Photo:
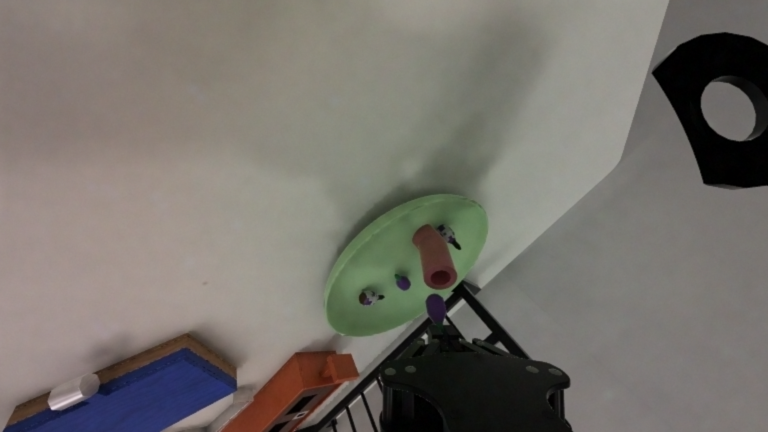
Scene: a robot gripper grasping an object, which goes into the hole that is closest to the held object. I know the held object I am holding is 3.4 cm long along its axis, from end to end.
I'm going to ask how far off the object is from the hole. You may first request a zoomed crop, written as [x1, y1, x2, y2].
[380, 260, 480, 360]
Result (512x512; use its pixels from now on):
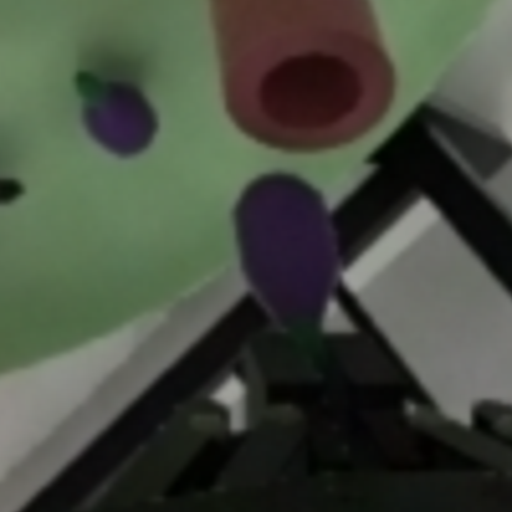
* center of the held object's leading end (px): (275, 190)
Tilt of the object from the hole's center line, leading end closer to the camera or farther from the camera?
closer
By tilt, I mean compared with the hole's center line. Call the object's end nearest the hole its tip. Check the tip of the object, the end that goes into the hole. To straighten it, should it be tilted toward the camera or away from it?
Away from it
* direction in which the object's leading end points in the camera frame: [-0.01, -0.60, 0.80]
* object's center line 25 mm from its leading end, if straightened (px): (302, 326)
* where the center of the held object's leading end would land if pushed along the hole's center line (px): (265, 139)
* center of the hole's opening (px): (310, 92)
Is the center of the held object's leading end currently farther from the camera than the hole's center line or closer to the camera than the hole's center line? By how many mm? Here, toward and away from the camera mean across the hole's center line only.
farther, 9.0 mm
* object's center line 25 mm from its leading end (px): (305, 339)
